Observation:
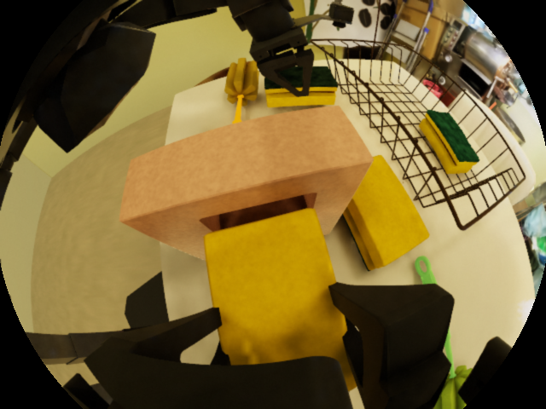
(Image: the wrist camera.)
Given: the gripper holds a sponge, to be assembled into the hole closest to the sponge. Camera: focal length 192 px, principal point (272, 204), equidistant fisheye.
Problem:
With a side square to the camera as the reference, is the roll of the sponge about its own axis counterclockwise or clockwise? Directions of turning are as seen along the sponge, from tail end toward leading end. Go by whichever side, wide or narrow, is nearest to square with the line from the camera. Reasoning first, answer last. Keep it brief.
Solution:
Across its leading end, its midline runs from (217, 240) to (312, 216)
Square to the camera, that would run from (214, 238) to (311, 219)
So it's rolled about 9° counterclockwise
So: counterclockwise
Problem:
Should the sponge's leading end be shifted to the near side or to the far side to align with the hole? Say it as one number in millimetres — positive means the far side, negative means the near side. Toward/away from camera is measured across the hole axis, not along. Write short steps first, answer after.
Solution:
Leading end at (263, 229), hole at (261, 219)
Gap along the axis ≈ 4.2 mm
Pushed straight in, it lands at (261, 223)
Its miss has a component of 3.5 px to the far side
Scale that way ≈ 0.58 px/mm
Offset = 3.5 / 0.58 = 6.0 mm
So: -6.0
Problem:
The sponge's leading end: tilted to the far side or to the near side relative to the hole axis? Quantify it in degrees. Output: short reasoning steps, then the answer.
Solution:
If it were straight, the sponge would be seen about 71° from end-on
It's seen about 73° from end-on
Its tail end leans 73 - 71 = 2° to the far side, so its leading end points to the near side
So: near side, 2°
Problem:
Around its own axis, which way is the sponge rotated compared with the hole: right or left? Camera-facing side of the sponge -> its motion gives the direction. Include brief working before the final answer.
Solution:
Across its leading end, its midline runs from (217, 240) to (312, 216)
Matched to the hole, that would run from (215, 239) to (312, 218)
So it's rolled about 5° left
So: left
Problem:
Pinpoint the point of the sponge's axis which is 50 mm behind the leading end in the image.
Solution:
(280, 309)
